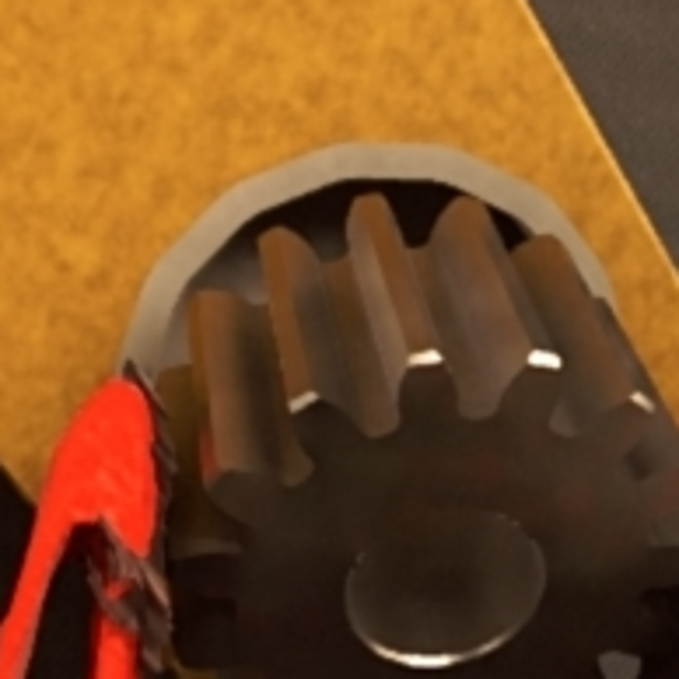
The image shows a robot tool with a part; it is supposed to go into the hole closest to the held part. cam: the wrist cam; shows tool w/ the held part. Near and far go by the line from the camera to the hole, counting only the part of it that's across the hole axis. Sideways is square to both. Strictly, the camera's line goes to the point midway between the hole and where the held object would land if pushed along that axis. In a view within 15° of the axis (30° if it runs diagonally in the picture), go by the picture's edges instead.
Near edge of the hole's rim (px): (275, 203)
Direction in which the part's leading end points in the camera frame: [-0.16, -0.55, 0.82]
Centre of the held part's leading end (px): (391, 402)
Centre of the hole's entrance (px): (377, 398)
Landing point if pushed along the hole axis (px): (370, 362)
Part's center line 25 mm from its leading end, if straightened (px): (456, 523)
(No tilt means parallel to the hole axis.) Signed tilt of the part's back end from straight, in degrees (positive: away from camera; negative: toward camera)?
+10.6°
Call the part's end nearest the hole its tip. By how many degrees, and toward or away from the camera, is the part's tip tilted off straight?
10.6 degrees, toward the camera.
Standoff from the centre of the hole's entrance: 10.7 mm
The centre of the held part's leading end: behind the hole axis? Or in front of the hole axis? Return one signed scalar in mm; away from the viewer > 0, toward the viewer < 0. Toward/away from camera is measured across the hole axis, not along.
-3.7
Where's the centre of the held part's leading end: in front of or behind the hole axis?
In front
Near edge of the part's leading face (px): (288, 216)
